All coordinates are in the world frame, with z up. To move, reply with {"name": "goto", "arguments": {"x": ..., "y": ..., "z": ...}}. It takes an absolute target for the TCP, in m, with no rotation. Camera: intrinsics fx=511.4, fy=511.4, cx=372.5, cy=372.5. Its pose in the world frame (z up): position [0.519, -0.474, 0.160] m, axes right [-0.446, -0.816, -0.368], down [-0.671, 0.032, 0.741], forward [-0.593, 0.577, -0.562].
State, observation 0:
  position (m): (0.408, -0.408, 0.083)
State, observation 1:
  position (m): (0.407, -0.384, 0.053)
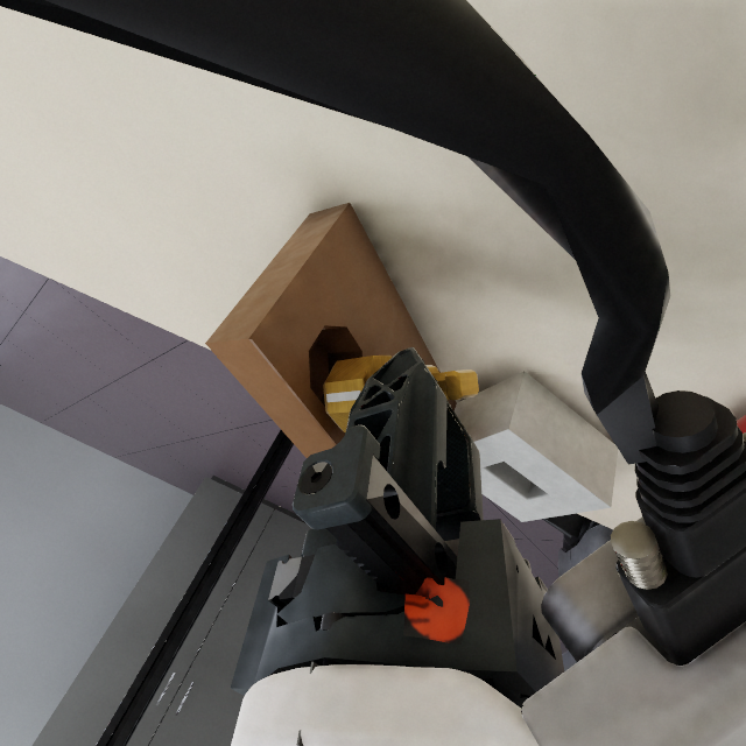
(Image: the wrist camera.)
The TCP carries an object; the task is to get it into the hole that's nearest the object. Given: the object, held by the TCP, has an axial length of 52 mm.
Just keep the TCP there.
{"name": "goto", "arguments": {"x": 0.407, "y": -0.384, "z": 0.053}}

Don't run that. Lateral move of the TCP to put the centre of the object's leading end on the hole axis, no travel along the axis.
{"name": "goto", "arguments": {"x": 0.414, "y": -0.384, "z": 0.045}}

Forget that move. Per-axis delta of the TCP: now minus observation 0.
(-0.001, 0.024, -0.030)
